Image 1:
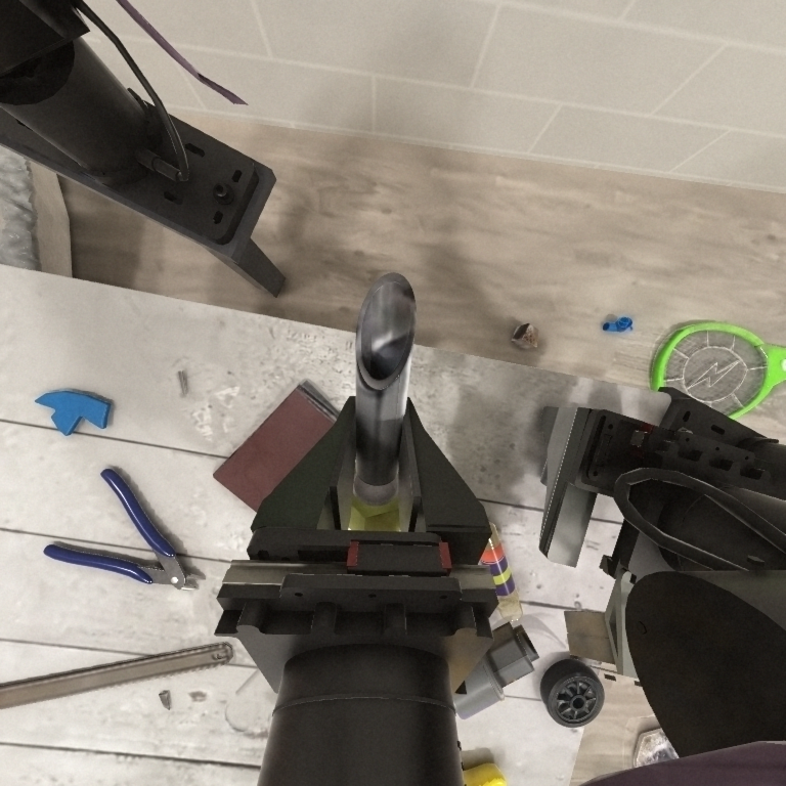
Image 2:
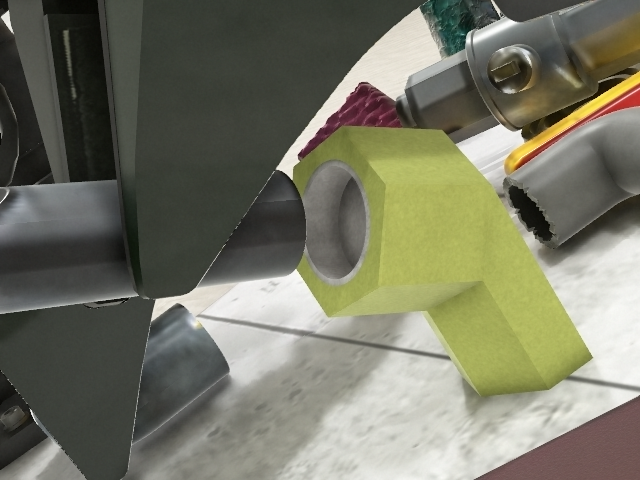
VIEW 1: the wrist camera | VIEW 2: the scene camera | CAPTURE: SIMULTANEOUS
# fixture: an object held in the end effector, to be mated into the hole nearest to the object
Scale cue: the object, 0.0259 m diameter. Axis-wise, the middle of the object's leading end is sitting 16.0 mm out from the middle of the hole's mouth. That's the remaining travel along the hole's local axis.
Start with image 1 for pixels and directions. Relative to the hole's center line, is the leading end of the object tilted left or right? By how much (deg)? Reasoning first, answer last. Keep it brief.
Leading end at (377, 468)
50 mm back along its center line: (381, 402)
If it were straight, that would be at (381, 406)
The difference has a component of 1.0 px left
At about 1.96 px/mm, that's 1.0 / 1.96 = 0.5 mm
Its tail end leans asin(0.5 / 50) = 1° that way, so its leading end points right
So: 1 deg right
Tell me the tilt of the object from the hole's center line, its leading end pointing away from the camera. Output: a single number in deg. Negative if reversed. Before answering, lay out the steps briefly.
Leading end at (377, 468)
50 mm back along its center line: (381, 402)
If it were straight, that would be at (381, 406)
The difference has a component of 4.5 px away from the camera
At about 1.26 px/mm, that's 4.5 / 1.26 = 3.6 mm
Its tail end leans asin(3.6 / 50) = 4° that way, so its leading end points toward the camera
So: -4
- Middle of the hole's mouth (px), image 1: (375, 483)
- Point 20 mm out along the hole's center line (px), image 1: (377, 464)
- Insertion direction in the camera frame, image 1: [-0.08, 0.79, 0.61]
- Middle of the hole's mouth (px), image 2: (333, 222)
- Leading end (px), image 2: (277, 223)
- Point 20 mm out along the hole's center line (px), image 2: (263, 223)
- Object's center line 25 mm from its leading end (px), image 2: (184, 232)
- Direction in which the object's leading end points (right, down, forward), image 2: [0.83, -0.09, 0.56]
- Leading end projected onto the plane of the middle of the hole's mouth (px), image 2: (332, 222)
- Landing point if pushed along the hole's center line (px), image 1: (376, 483)
